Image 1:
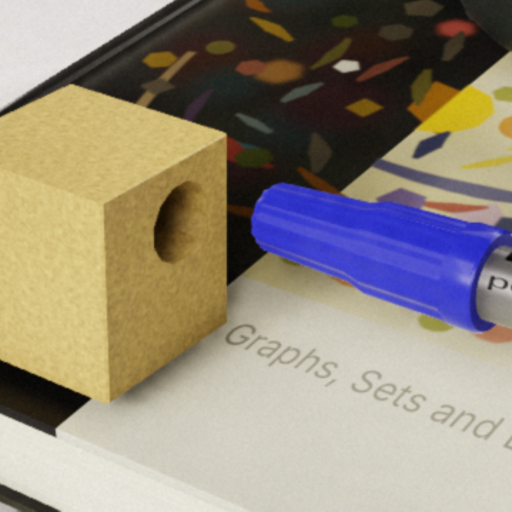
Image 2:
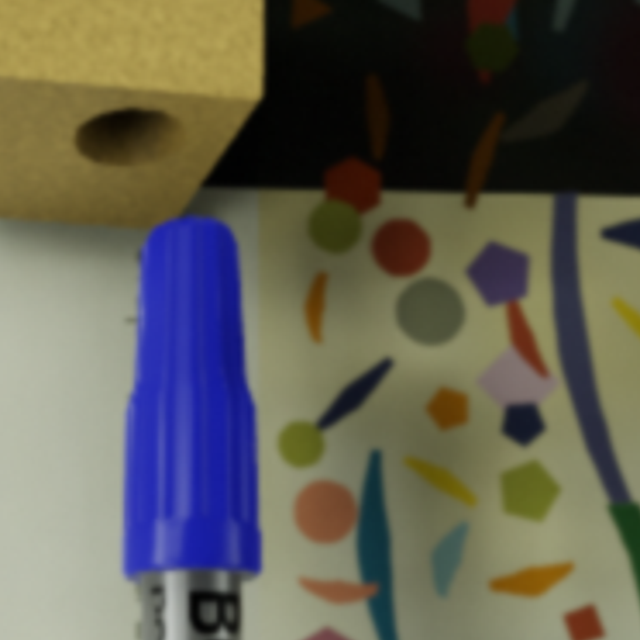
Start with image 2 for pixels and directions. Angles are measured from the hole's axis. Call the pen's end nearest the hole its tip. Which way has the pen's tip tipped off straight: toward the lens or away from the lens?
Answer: Away from the lens, by 1.7°.
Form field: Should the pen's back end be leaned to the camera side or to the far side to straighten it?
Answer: The back end should be leaned 1.7° to the far side.
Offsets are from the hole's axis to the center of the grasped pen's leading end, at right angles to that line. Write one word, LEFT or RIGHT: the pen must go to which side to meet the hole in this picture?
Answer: LEFT
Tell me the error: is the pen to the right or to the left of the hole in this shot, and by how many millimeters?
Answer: To the right, 8.7 millimeters
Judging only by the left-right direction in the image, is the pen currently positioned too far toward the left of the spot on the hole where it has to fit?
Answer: No
